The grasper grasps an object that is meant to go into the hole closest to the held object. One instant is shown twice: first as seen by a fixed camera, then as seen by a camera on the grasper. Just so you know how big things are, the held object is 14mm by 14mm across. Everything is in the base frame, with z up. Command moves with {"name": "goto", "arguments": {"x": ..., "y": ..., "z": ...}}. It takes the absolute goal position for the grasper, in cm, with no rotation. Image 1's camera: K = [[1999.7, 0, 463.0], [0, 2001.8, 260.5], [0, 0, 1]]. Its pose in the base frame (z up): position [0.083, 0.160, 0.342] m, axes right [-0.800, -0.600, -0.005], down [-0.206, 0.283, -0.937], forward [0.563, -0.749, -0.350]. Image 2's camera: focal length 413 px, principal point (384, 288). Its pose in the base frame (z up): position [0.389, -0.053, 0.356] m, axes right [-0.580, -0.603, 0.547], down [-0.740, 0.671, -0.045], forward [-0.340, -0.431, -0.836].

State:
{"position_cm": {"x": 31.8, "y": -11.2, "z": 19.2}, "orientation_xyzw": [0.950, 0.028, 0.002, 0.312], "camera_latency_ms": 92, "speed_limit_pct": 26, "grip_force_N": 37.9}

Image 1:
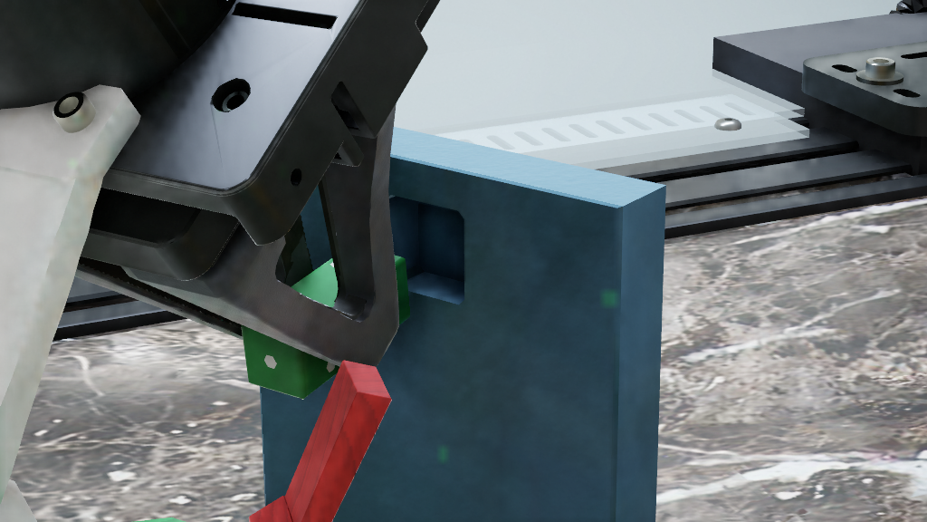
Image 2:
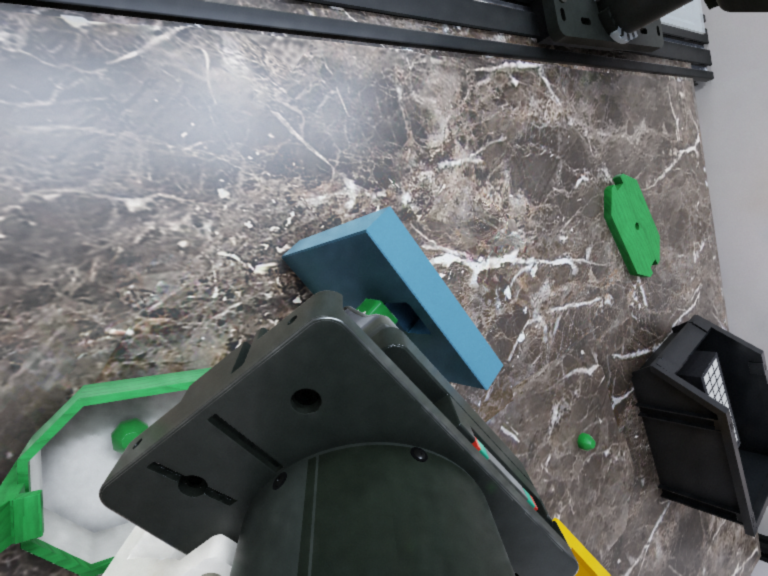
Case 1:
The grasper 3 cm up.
{"name": "goto", "arguments": {"x": 31.8, "y": -11.2, "z": 22.2}}
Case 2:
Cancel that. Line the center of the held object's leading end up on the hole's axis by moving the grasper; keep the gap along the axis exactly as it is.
{"name": "goto", "arguments": {"x": 30.9, "y": -11.2, "z": 20.0}}
